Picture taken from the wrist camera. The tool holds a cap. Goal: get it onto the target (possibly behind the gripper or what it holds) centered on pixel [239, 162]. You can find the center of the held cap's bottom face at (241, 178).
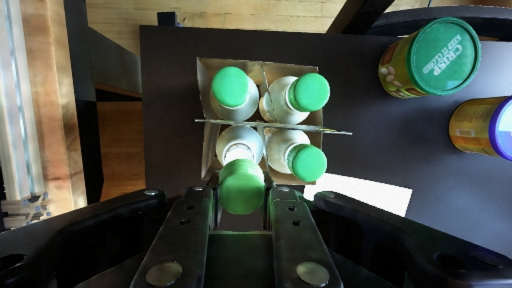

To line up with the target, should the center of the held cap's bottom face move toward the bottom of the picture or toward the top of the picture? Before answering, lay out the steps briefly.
Leading end at (241, 178), target at (239, 162)
Gap along the axis ≈ 23.3 mm
Pushed straight on, it lands at (241, 169)
Its miss has a component of 7.6 px toward the bottom of the picture
Scale that way ≈ 1.42 px/mm
Offset = 7.6 / 1.42 = 5.4 mm
=> up
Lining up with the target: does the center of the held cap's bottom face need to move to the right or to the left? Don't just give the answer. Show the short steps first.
Leading end at (241, 178), target at (239, 162)
Gap along the axis ≈ 23.3 mm
Pushed straight on, it lands at (241, 169)
Its miss has a component of 2.5 px to the right
Scale that way ≈ 1.45 px/mm
Offset = 2.5 / 1.45 = 1.7 mm
=> left
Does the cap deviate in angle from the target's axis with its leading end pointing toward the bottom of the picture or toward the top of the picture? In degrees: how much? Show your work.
Leading end at (241, 178)
10 mm back along its center line: (241, 187)
If it were straight, that would be at (241, 184)
The difference has a component of 3.6 px toward the bottom of the picture
At about 1.8 px/mm, that's 3.6 / 1.8 = 2.0 mm
Its back end leans asin(2.0 / 10) = 12° that way, so its leading end points toward the top of the picture
=> 12° up
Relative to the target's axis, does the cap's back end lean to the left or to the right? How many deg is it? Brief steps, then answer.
Leading end at (241, 178)
10 mm back along its center line: (241, 187)
If it were straight, that would be at (241, 184)
The difference has a component of 0.2 px to the left
At about 1.86 px/mm, that's 0.2 / 1.86 = 0.1 mm
Its back end leans asin(0.1 / 10) = 1° that way, so its leading end points to the right
=> 1° left
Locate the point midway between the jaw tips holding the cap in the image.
(241, 186)
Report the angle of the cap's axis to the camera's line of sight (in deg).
27
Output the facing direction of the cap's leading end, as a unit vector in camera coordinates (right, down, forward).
[-0.05, -0.31, 0.95]
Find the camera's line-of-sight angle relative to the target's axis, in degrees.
11
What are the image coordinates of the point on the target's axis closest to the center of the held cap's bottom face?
(238, 170)
